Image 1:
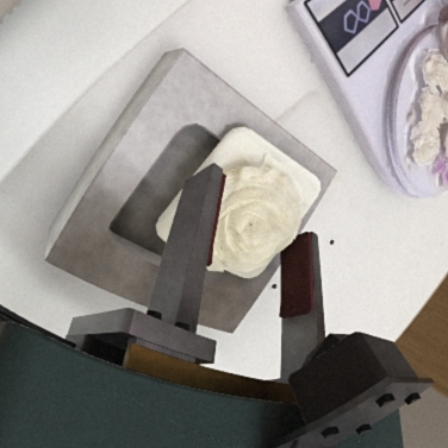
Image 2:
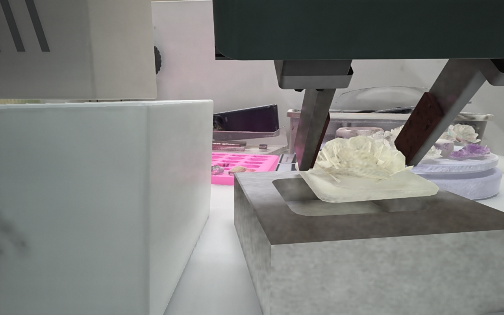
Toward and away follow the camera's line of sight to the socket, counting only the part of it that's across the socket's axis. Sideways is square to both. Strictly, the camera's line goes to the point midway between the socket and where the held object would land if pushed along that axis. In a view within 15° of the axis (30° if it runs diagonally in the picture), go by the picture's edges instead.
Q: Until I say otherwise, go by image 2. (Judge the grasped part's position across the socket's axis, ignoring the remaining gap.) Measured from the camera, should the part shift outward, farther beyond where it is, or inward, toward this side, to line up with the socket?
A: Inward

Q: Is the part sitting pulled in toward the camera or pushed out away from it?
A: Pushed out away from the camera, 17 mm.

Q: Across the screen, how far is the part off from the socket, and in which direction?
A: 9 mm to the right

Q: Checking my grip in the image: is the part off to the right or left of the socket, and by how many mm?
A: Right, 9 mm

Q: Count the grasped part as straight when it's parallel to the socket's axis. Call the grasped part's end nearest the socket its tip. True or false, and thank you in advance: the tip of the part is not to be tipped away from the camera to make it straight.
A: True

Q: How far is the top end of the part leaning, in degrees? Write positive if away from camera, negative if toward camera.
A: -5°

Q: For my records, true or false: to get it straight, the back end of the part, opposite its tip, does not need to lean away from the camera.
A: False
